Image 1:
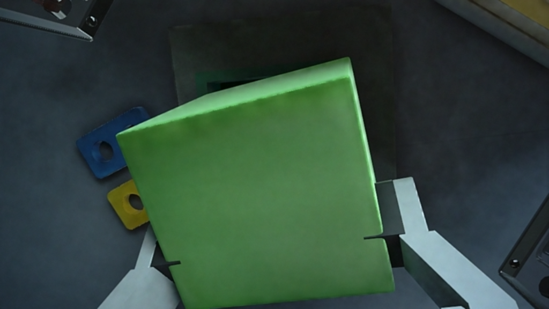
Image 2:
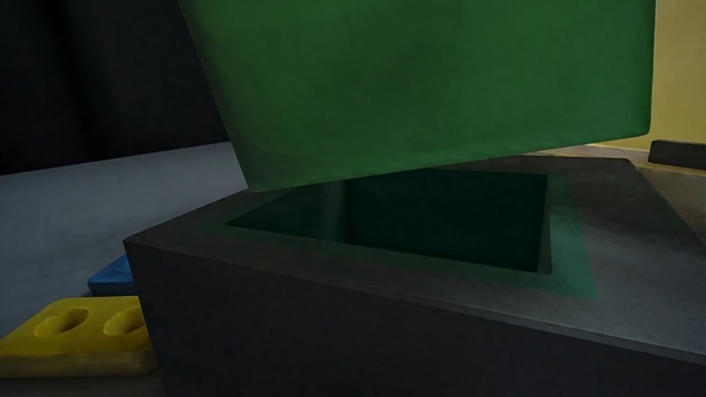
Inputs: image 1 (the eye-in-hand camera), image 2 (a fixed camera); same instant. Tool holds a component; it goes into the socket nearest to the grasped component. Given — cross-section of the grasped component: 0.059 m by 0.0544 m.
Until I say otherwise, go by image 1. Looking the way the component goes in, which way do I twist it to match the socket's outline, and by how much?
Clockwise, 9°
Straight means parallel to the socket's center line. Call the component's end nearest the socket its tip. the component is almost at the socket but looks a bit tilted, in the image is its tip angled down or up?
its tip is angled up.
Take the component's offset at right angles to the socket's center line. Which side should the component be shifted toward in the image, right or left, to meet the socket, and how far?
Left, 5.8 mm
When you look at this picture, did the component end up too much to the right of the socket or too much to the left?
right
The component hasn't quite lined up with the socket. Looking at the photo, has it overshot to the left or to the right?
It has overshot to the right.
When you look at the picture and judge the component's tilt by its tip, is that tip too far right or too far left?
The tip is too far right.
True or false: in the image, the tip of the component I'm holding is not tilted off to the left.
True
